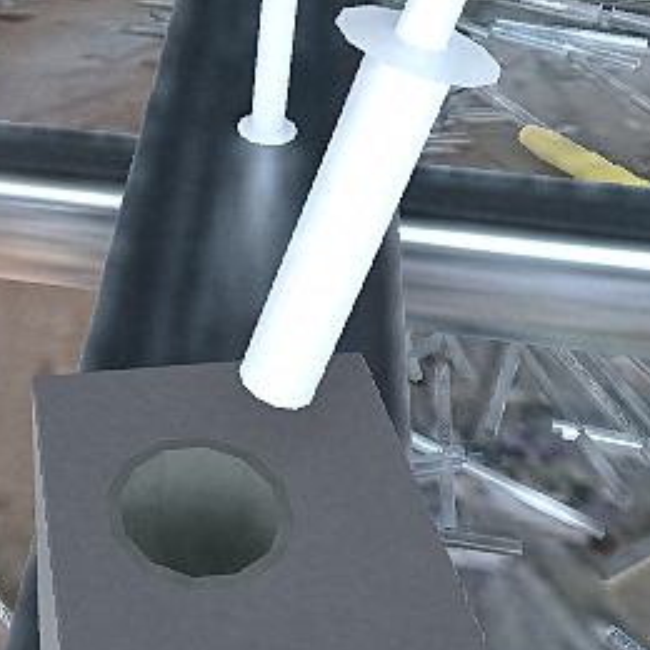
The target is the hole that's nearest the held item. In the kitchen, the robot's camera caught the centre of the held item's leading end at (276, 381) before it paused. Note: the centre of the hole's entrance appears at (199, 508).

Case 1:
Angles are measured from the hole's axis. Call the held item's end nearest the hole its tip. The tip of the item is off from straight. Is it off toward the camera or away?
toward
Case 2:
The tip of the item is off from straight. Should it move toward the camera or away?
away
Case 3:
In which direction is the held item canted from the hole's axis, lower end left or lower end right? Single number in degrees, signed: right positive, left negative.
-13
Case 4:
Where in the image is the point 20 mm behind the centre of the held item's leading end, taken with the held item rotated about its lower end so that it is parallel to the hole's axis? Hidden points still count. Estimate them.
(308, 112)
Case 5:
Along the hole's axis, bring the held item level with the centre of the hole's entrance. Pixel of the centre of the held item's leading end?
(260, 521)
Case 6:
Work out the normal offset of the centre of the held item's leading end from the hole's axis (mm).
4.2 mm
